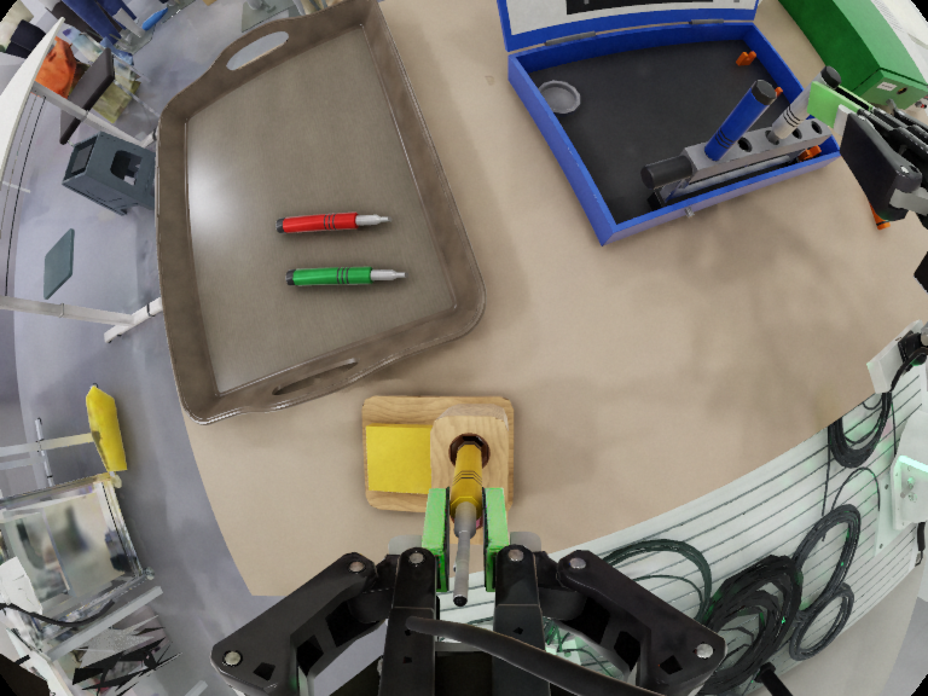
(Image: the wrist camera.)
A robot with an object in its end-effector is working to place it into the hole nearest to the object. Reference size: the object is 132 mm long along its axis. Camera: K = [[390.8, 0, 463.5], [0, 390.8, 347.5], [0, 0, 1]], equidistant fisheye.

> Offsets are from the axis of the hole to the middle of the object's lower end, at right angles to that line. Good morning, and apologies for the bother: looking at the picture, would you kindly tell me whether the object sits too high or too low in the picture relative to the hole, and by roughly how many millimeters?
Too high, by 1.9 mm
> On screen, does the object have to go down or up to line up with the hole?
Down
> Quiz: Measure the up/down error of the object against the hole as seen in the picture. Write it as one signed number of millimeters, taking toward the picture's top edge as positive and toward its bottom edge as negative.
+1.9 mm
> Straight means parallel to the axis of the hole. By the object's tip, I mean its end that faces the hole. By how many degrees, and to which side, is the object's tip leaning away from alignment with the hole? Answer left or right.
3 degrees, left
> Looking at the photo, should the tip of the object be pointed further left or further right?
It should be pointed further right.
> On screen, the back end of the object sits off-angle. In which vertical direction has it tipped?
Down
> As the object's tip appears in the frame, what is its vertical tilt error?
Tip tilted up
